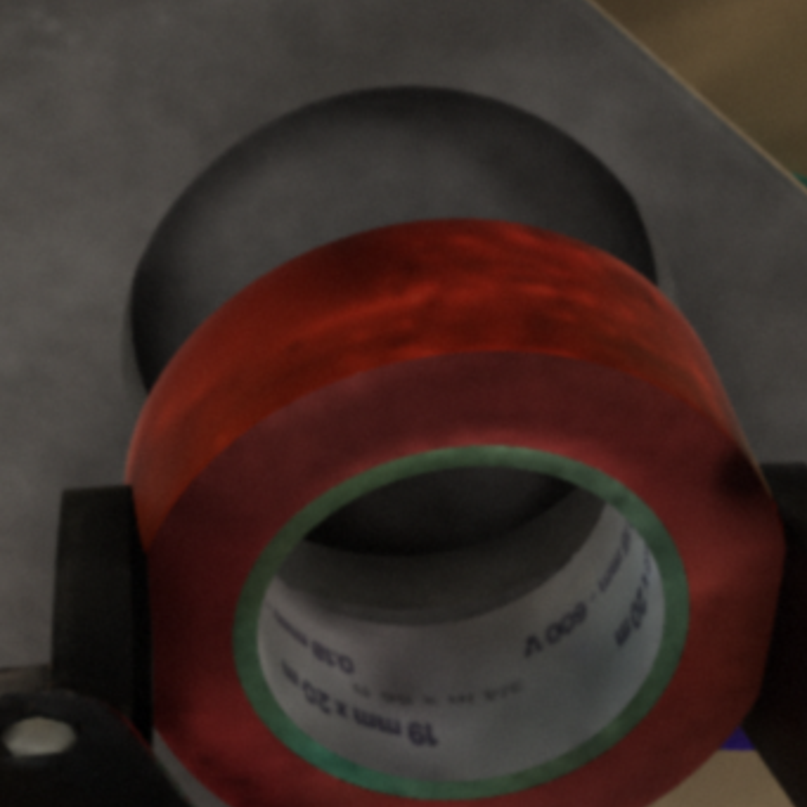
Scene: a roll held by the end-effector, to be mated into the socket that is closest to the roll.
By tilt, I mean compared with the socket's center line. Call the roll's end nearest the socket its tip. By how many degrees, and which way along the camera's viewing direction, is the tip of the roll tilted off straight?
13° toward the camera
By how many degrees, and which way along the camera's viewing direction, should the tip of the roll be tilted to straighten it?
13° away from the camera
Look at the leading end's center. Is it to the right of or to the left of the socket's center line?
Right
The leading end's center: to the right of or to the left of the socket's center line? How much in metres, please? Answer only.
0.001 m right
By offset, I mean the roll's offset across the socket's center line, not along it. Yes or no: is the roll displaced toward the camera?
No
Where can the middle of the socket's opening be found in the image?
(398, 355)
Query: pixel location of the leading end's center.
(426, 478)
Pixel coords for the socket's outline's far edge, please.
(439, 610)
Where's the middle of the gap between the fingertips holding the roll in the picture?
(423, 560)
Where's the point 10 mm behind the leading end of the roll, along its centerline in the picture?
(445, 551)
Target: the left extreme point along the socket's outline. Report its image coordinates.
(124, 394)
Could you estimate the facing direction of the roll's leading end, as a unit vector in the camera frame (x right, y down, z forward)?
[-0.04, -0.40, 0.91]
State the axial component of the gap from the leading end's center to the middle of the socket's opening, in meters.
0.018
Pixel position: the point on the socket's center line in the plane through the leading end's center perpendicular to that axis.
(409, 427)
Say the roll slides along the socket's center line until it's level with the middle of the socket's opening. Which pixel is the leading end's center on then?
(413, 401)
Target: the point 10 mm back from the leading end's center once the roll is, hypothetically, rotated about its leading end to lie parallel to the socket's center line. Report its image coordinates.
(434, 528)
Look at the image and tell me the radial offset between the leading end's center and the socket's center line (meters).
0.005
